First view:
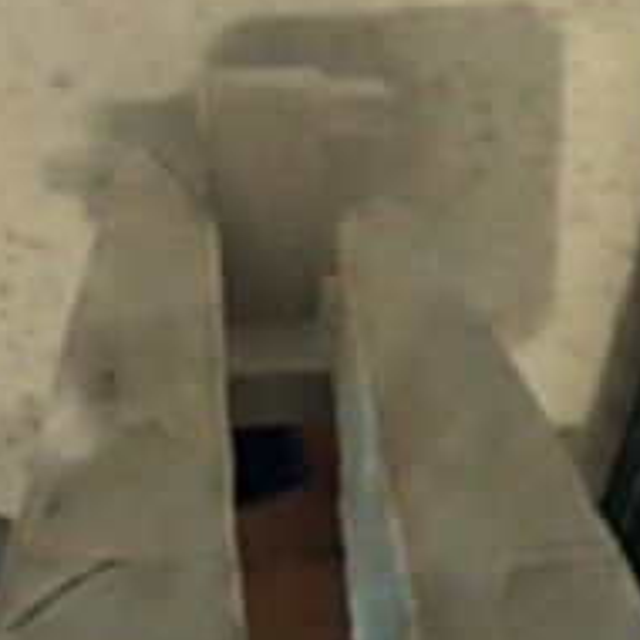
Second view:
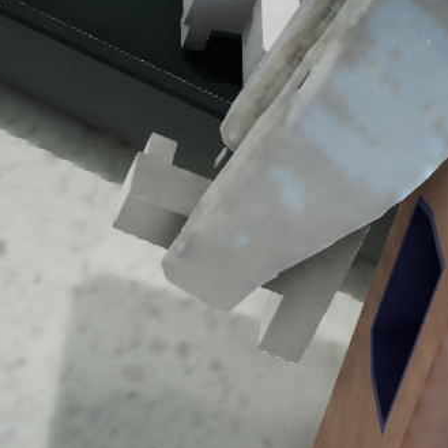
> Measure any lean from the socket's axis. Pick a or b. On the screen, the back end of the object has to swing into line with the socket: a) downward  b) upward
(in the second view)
a

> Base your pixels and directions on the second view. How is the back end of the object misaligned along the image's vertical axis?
Tilted up

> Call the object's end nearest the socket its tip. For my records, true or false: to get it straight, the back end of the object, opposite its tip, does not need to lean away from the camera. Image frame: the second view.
True

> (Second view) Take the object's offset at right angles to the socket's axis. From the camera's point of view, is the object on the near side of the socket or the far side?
The far side.

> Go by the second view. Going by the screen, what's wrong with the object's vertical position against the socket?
It's high

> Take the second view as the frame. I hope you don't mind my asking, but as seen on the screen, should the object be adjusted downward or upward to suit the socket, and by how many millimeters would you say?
Downward, 4.2 mm
